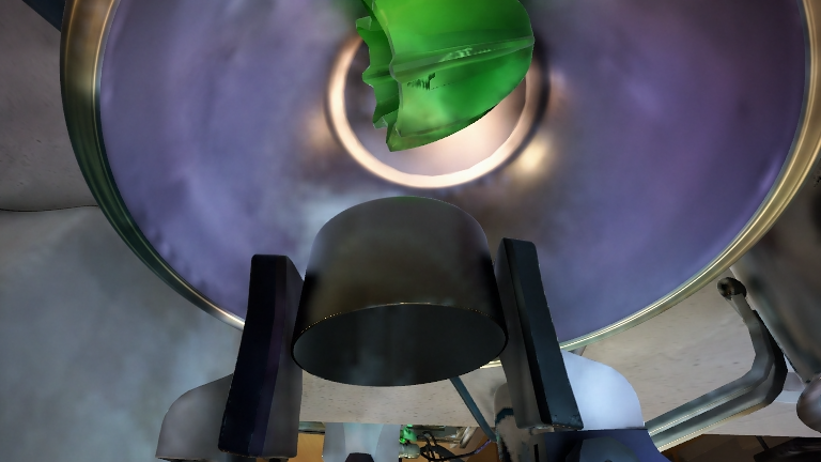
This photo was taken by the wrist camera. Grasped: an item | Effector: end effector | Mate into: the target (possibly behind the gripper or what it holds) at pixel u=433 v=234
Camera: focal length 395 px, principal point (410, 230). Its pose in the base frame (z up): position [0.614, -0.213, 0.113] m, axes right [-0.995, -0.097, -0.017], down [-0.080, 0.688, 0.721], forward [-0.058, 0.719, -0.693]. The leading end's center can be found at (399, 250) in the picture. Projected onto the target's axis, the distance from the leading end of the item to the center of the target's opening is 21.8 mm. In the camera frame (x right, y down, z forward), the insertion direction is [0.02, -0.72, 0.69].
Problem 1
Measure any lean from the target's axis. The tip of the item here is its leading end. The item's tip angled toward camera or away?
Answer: toward
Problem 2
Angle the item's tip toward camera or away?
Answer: away
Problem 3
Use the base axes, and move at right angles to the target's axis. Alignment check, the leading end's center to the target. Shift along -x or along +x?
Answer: -x
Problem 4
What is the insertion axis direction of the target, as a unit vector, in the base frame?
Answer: [0.00, 0.00, -1.00]
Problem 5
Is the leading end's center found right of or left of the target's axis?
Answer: Left
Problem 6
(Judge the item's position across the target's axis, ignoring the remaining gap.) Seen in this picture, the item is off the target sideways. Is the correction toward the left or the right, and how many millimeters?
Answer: Toward the right, 9 mm
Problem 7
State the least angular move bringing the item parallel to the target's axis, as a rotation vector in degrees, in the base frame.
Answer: [5, 5, 0]
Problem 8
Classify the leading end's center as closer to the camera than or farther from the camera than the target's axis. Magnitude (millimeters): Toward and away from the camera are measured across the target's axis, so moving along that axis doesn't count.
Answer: 17 mm closer
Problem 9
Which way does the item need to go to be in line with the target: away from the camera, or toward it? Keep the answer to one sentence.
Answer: It needs to go away from the camera.
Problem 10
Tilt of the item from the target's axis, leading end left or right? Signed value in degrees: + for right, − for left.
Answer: -4.5
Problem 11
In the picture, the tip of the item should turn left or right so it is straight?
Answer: right
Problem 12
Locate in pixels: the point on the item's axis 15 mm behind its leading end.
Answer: (402, 306)
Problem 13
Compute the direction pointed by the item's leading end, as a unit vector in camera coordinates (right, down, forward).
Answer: [-0.06, -0.78, 0.62]
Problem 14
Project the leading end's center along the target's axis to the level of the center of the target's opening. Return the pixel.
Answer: (402, 191)
